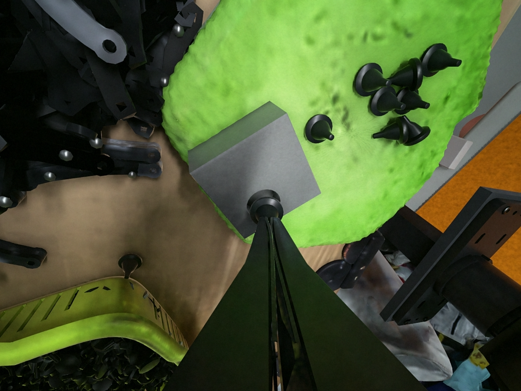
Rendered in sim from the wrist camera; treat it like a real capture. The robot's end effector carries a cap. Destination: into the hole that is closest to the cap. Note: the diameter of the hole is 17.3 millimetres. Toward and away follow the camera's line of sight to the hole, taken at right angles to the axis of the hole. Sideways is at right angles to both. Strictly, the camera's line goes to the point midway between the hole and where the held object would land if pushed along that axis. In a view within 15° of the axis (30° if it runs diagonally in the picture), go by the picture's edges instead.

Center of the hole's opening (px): (263, 204)
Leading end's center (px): (266, 210)
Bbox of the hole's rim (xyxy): [246, 189, 280, 218]
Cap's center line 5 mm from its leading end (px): (266, 215)
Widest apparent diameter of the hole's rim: 35 px
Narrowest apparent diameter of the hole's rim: 28 px
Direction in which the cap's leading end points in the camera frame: [0.00, -0.45, 0.89]
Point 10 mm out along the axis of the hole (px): (269, 216)
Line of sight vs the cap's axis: 30 degrees
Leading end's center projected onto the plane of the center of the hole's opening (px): (263, 204)
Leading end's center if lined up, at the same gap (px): (266, 209)
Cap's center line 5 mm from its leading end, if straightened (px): (269, 216)
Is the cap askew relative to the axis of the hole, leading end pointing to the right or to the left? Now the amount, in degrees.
12 degrees right
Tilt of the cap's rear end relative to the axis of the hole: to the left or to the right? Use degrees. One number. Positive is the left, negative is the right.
12
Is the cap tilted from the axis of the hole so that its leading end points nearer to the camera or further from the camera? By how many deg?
12 degrees further
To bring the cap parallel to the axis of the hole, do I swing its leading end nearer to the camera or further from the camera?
Nearer
